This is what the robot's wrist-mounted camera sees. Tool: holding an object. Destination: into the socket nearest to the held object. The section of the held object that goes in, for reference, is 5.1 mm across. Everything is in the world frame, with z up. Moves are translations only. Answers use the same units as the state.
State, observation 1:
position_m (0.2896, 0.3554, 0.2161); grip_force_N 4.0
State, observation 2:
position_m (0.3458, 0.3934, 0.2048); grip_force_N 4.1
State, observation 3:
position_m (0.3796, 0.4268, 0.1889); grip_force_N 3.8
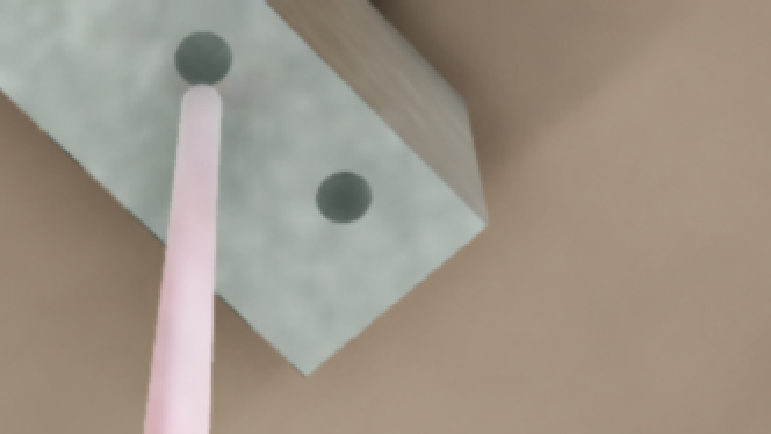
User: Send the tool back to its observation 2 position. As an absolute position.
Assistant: (0.3458, 0.3934, 0.2048)
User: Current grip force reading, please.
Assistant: 3.8 N
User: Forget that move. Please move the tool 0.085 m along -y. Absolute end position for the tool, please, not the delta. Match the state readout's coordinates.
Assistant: (0.3796, 0.3418, 0.1889)
